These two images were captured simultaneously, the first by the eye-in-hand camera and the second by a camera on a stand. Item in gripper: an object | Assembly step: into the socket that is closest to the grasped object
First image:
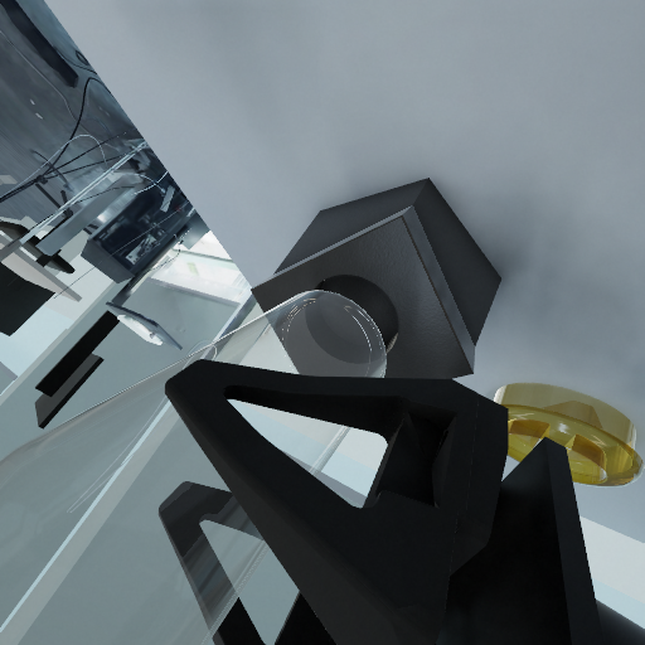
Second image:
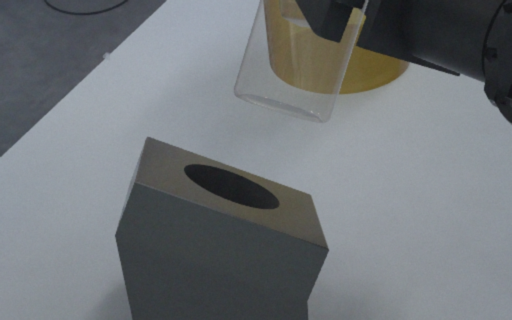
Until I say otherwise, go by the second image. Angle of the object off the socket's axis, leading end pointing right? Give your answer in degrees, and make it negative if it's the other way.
+5
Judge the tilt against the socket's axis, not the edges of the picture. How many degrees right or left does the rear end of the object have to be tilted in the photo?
5° right.
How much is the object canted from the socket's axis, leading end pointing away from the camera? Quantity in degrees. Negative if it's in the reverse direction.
-5
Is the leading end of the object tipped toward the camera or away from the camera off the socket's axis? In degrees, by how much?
5 deg toward
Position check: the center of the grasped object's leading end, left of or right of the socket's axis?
right
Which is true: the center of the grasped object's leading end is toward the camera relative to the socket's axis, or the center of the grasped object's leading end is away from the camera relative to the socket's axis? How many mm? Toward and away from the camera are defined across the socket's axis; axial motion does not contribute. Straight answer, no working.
9.1 mm away
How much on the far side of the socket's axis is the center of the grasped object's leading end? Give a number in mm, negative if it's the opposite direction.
+9.1
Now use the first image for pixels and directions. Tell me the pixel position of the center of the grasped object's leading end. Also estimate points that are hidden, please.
(329, 348)
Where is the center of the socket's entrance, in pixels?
(349, 321)
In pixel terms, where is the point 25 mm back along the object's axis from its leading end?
(305, 369)
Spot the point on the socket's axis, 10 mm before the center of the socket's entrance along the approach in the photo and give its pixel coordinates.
(345, 327)
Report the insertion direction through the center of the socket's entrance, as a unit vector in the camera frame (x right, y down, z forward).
[0.37, -0.42, 0.83]
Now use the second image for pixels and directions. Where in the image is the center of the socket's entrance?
(232, 186)
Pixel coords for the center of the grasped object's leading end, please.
(280, 108)
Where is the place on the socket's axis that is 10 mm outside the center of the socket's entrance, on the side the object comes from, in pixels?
(237, 172)
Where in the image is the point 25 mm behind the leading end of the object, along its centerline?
(292, 71)
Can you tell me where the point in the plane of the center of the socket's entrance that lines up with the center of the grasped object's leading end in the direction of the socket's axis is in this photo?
(248, 188)
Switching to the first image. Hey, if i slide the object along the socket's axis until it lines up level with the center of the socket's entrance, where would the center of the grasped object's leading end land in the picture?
(360, 306)
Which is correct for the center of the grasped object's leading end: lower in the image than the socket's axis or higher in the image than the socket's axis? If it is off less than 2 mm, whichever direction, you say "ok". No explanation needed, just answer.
higher
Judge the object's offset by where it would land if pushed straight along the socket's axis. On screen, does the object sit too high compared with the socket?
Yes
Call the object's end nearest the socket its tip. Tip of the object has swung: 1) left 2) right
2
